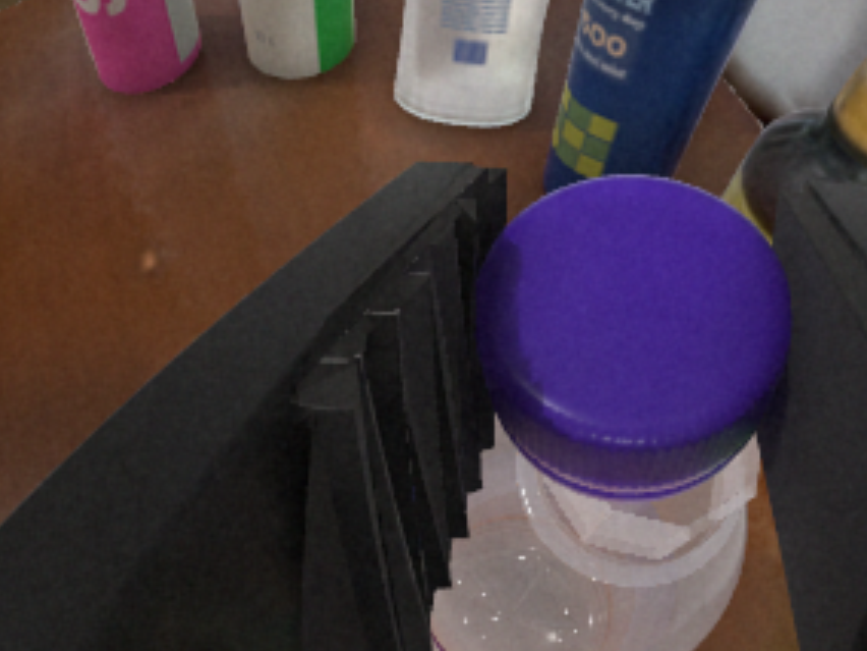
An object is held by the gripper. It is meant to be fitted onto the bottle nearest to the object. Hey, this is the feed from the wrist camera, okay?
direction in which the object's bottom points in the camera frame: [-0.03, 0.54, 0.84]
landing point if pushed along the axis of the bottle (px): (621, 386)
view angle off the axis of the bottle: 26°
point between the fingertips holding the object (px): (632, 298)
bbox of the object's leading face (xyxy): [492, 261, 764, 504]
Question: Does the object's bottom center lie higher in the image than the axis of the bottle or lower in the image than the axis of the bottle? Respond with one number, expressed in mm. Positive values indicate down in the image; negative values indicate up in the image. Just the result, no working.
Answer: -5.1
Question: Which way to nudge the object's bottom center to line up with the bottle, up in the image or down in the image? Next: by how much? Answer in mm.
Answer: down, 5.1 mm
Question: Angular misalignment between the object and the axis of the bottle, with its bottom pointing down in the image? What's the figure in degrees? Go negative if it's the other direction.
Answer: 2
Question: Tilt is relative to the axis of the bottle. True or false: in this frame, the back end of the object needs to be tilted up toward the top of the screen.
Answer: False
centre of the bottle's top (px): (665, 432)
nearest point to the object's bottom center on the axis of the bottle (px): (675, 420)
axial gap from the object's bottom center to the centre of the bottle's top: 3.9 mm
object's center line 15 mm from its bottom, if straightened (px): (666, 305)
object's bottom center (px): (629, 372)
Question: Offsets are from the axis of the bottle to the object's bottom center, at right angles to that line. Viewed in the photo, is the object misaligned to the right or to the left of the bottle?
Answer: Left
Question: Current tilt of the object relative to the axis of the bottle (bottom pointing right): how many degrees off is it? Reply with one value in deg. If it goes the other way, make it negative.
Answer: 11
